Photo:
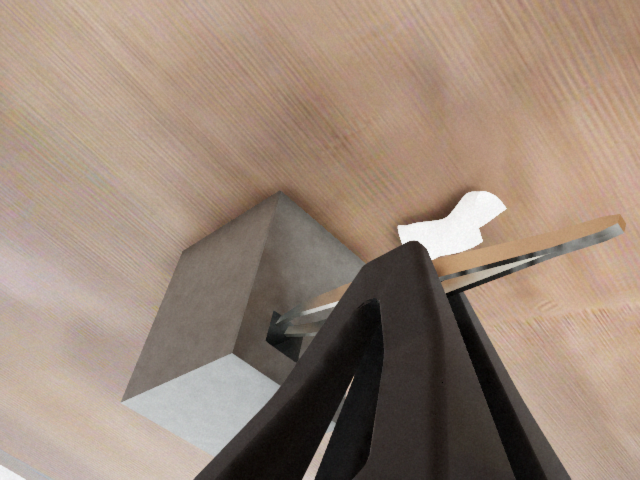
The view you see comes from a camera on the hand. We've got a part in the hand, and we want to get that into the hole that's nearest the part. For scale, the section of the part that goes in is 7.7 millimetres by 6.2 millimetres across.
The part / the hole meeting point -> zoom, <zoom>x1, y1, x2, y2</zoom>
<zoom>230, 280, 350, 400</zoom>
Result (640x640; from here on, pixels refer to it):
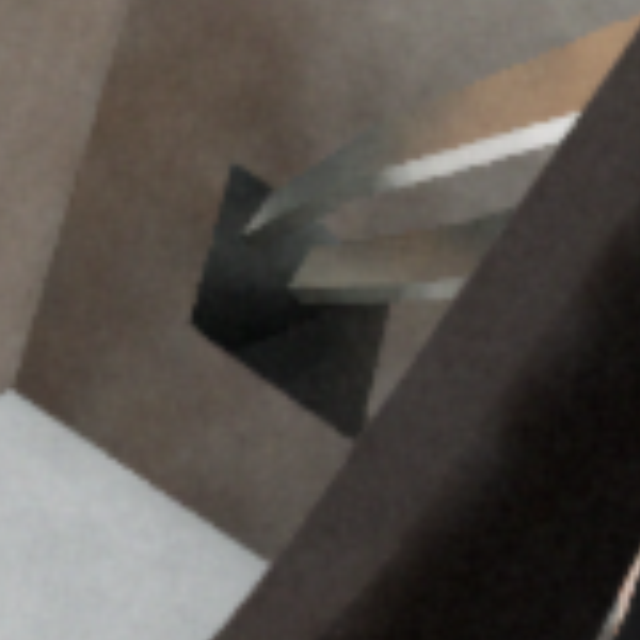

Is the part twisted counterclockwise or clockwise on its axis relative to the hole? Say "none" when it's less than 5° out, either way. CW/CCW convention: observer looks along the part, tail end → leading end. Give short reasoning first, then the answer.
Across its leading end, its midline runs from (251, 212) to (317, 287)
Matched to the hole, that would run from (246, 222) to (322, 276)
So it's rolled about 14° clockwise
So: clockwise

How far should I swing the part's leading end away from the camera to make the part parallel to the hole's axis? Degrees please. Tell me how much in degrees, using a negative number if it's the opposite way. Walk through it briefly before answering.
Leading end at (284, 249)
10 mm back along its center line: (433, 203)
If it were straight, that would be at (444, 177)
The difference has a component of 17.9 px toward the camera
At about 14.98 px/mm, that's 17.9 / 14.98 = 1.2 mm
Its tail end leans asin(1.2 / 10) = 7° that way, so its leading end points away from the camera
So: -7

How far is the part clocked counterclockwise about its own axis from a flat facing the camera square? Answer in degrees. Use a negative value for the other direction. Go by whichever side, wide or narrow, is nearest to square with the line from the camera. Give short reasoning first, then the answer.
Across its leading end, its midline runs from (251, 212) to (317, 287)
Square to the camera, that would run from (269, 198) to (299, 301)
So it's rolled about 32° counterclockwise
So: 32

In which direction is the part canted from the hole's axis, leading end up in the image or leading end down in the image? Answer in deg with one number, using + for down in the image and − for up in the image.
-5

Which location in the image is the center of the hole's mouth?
(295, 302)

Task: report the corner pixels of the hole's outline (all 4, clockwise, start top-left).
(233, 159), (395, 280), (358, 446), (188, 325)

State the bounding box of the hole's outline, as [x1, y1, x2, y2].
[188, 159, 395, 446]

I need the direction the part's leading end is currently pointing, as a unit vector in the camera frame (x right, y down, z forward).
[-0.67, 0.28, 0.69]

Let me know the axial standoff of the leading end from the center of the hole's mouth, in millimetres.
1.4 mm

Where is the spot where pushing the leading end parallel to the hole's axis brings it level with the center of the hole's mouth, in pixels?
(263, 259)

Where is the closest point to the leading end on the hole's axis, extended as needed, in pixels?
(316, 293)
